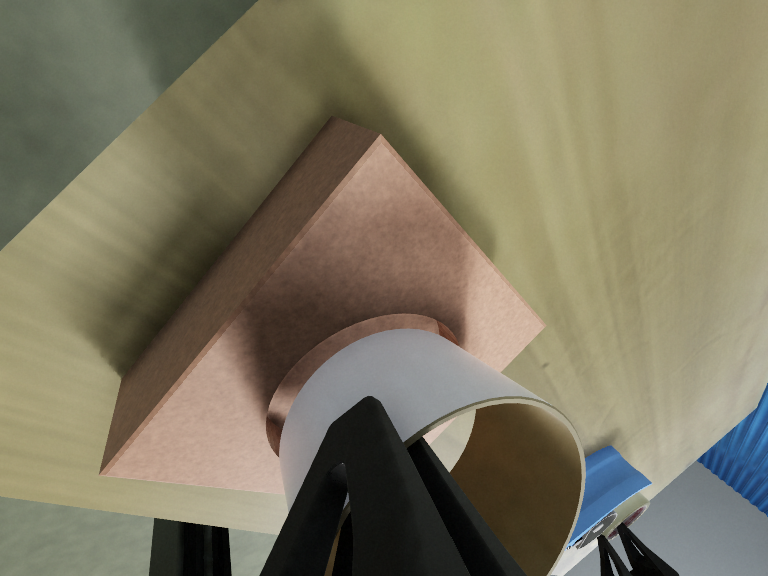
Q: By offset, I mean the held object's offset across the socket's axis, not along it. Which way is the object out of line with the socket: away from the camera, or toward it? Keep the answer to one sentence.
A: It is out of line away from the camera.

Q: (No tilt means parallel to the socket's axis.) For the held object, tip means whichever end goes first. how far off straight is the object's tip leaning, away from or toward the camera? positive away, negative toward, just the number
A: +17°

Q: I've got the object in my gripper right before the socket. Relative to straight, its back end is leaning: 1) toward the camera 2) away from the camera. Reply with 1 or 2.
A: 1
